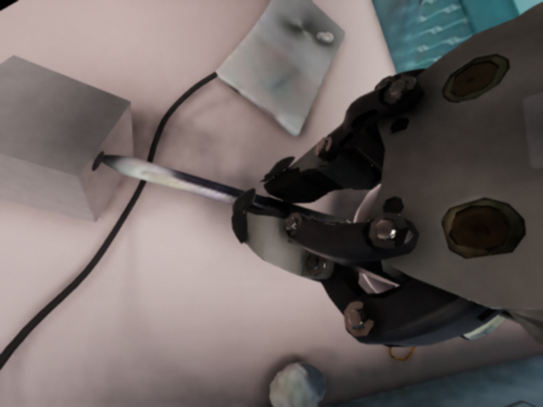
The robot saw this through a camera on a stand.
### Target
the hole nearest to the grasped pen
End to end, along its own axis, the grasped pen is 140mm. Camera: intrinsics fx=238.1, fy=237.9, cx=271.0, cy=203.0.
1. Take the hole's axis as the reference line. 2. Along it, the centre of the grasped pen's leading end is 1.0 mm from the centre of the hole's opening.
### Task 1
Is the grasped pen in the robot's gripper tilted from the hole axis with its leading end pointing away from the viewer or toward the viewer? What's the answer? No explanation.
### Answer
away
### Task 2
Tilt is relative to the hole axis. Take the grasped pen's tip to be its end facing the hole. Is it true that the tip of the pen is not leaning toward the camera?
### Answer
Yes
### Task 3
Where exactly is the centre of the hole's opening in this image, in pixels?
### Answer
(98, 161)
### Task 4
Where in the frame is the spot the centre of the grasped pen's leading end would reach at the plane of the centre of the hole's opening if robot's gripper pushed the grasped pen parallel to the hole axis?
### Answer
(101, 157)
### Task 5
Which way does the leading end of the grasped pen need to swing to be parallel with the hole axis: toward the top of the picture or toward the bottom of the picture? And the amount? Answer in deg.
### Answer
up, 2°
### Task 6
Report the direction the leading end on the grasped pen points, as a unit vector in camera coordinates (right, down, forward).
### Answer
[-0.94, -0.27, -0.20]
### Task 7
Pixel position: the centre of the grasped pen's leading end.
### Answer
(104, 158)
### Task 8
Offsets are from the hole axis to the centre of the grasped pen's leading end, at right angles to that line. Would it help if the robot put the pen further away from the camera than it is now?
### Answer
No
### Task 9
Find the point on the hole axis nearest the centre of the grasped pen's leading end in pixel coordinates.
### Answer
(100, 161)
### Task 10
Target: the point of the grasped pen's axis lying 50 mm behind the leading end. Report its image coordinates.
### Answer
(204, 187)
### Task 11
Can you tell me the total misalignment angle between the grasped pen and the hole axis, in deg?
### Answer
6°
